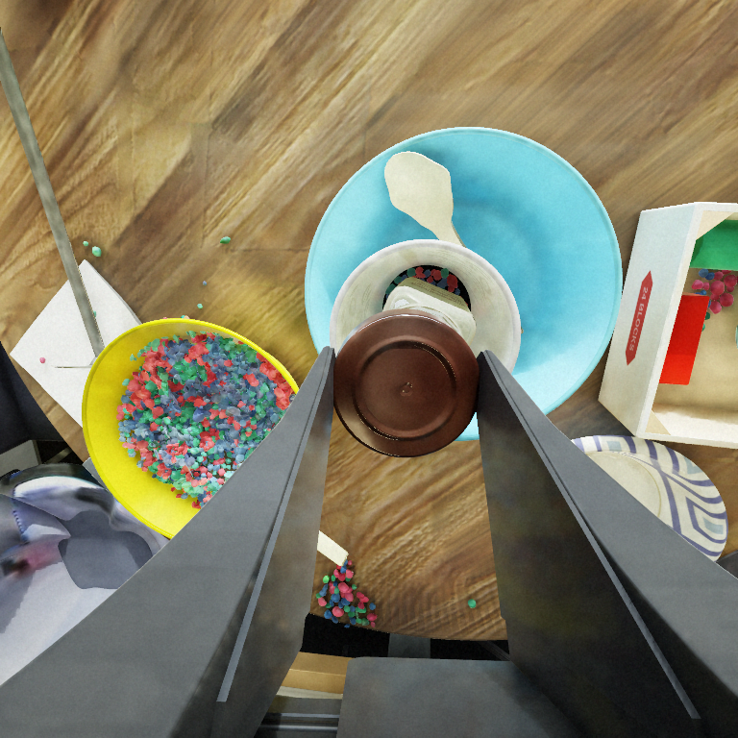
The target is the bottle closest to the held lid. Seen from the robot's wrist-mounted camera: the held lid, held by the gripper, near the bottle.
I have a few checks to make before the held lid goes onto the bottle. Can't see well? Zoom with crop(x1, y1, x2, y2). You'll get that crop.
crop(270, 250, 500, 480)
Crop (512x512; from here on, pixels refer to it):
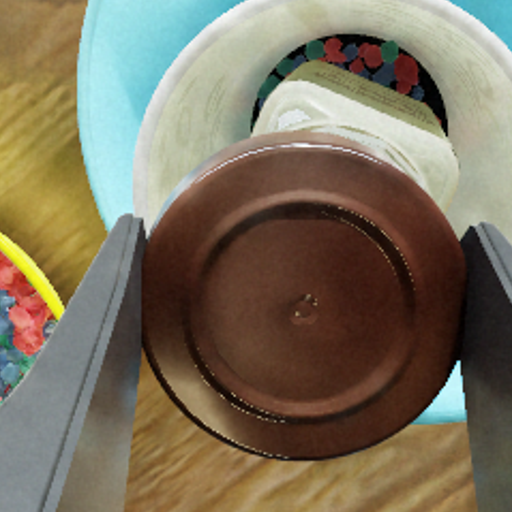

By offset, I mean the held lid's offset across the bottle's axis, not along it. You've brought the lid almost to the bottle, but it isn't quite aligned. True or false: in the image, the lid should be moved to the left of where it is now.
False

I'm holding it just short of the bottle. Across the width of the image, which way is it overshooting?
To the left.

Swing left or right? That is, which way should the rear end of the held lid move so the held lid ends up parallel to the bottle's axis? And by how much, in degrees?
8° left

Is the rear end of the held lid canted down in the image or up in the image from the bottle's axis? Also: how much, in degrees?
2° up

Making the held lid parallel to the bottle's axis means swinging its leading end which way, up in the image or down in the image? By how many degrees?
2° up

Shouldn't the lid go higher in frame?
No

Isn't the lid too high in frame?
Yes
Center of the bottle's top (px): (326, 241)
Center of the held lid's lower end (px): (296, 285)
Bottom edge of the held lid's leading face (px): (293, 429)
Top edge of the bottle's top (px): (329, 132)
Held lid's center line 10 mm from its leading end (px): (301, 306)
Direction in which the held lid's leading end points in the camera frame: [0.01, -0.25, 0.97]
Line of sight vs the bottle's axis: 15°

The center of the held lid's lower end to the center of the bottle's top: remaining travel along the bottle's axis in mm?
Unclear from nearly end-on: roughly 25 to 43 mm. A look from the side would settle it.
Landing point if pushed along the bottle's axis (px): (311, 228)
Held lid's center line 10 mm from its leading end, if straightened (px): (290, 308)
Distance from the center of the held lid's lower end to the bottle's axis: 3.5 mm
